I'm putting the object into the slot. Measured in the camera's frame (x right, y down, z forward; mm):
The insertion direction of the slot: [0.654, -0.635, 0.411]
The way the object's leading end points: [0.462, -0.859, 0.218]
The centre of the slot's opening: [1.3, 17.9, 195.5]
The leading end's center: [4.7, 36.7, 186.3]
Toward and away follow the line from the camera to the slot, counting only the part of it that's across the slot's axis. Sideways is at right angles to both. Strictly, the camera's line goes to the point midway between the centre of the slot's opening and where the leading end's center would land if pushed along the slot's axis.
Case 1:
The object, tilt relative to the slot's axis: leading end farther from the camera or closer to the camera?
Closer

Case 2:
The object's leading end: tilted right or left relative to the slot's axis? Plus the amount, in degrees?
16 deg left

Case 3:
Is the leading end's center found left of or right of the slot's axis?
Right
